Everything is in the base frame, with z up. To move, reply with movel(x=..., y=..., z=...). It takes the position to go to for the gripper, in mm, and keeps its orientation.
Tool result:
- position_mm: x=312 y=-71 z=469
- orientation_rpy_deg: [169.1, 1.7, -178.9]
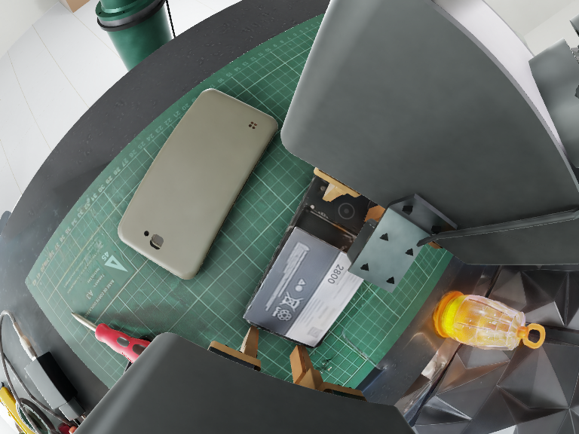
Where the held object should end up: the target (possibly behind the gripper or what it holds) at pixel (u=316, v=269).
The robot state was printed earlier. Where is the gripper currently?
x=312 y=-71 z=469
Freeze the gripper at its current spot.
movel(x=312, y=-71, z=469)
